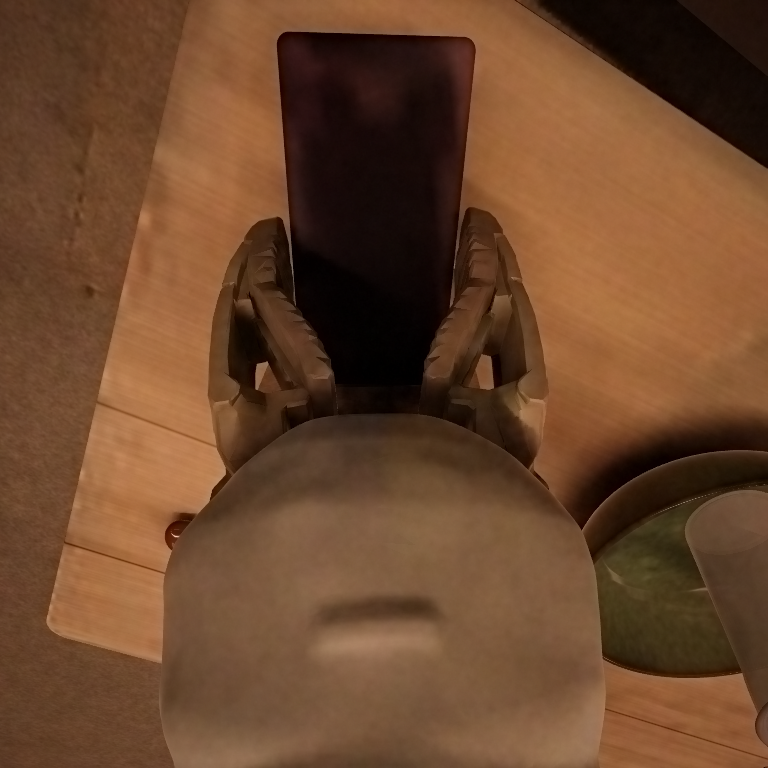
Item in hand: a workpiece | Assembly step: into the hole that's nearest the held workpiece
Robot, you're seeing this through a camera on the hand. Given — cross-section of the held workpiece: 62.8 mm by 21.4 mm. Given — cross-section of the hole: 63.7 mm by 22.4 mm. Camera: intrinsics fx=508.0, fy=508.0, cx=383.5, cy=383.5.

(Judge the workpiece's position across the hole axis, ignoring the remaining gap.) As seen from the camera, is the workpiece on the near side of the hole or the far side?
near
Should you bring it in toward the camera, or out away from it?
Out away from it
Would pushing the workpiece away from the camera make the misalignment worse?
No
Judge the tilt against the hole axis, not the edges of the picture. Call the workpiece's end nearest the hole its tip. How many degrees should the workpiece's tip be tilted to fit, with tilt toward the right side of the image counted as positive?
3°
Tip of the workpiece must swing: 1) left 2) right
2
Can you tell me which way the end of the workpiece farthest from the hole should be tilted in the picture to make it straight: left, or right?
Left
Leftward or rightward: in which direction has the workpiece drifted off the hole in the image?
Leftward
